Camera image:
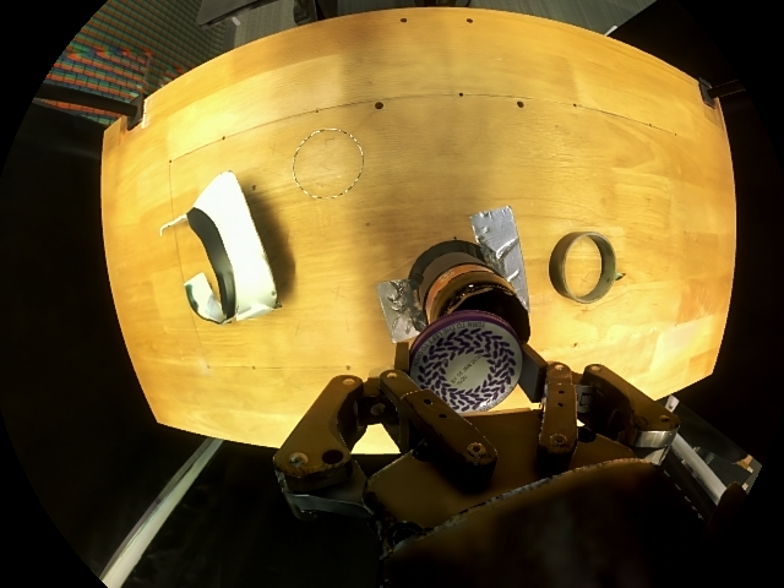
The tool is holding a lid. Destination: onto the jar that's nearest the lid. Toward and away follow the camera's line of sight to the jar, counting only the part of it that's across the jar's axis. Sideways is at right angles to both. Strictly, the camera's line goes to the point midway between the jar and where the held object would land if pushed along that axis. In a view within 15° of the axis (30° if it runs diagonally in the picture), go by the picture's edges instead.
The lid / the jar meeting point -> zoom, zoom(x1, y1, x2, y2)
zoom(340, 240, 600, 500)
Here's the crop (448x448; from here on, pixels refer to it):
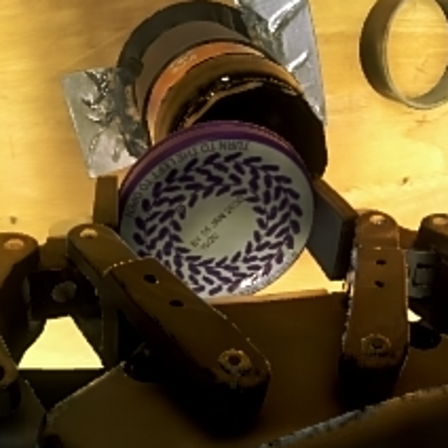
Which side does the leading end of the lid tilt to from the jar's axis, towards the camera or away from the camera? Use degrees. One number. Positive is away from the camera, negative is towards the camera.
-3.9
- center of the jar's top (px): (254, 165)
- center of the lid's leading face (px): (214, 214)
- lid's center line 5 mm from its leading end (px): (217, 223)
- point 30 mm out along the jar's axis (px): (279, 201)
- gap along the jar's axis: 22.6 mm
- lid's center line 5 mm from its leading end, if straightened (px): (217, 222)
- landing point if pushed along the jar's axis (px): (203, 185)
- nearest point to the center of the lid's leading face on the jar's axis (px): (272, 191)
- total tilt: 4.4°
